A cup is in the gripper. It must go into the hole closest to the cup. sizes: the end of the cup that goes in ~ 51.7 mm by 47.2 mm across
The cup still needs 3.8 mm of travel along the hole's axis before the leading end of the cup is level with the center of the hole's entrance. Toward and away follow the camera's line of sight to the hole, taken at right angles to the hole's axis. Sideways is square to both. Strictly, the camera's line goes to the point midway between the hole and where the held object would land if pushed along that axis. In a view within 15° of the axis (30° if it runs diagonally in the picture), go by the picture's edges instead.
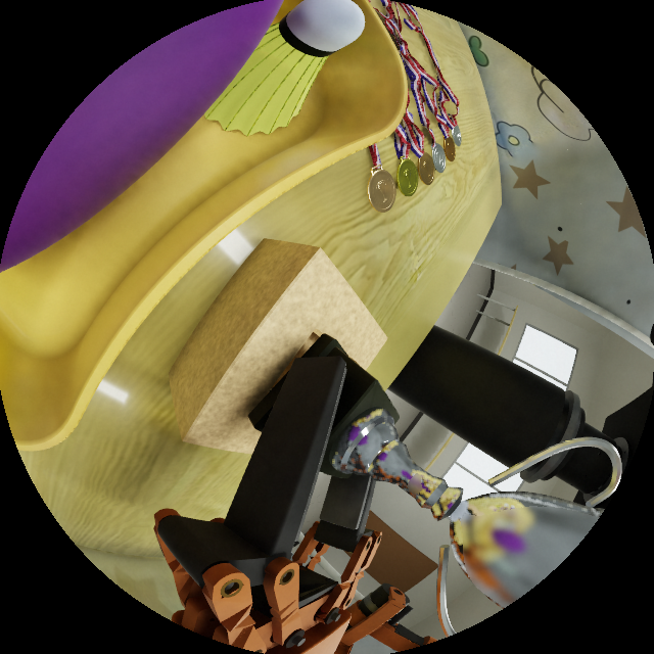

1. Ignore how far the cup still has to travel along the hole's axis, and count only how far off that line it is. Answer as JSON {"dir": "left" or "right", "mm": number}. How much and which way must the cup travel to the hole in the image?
{"dir": "right", "mm": 2.3}

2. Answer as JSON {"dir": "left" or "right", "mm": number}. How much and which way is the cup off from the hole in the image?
{"dir": "left", "mm": 2.3}

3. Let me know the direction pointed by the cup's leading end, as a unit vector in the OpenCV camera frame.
[-0.60, -0.30, 0.74]

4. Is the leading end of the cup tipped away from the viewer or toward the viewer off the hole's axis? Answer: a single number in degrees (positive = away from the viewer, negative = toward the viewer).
+5

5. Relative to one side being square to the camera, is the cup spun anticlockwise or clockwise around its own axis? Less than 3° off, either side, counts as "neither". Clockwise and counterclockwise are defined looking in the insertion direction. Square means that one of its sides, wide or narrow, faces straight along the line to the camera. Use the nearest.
neither

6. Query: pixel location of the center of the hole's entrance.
x=311, y=390

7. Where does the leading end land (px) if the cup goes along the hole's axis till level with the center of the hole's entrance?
x=308, y=393

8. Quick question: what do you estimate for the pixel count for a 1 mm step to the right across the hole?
1.9

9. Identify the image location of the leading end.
x=312, y=397

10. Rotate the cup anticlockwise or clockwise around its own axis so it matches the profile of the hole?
anticlockwise

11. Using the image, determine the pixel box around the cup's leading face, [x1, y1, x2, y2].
[246, 331, 361, 446]

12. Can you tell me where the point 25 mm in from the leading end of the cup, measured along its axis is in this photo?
x=344, y=426
